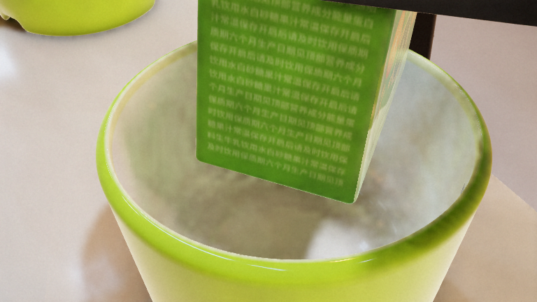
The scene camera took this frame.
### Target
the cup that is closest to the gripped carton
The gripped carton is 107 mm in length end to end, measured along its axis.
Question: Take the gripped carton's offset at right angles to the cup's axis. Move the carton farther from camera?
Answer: Yes

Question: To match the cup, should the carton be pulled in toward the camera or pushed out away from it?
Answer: Pushed out

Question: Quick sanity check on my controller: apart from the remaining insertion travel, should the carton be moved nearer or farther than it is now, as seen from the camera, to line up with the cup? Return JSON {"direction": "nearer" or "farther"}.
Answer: {"direction": "farther"}

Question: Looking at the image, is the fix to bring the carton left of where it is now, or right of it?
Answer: The fix is to bring it left.

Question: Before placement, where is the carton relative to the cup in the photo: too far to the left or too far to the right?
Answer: It's too far to the right.

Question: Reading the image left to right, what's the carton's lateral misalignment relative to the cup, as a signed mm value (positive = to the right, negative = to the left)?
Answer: +4 mm

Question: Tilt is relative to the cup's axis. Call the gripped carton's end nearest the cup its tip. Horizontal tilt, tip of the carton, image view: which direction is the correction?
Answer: Right

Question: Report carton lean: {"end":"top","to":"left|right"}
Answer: {"end":"top","to":"right"}
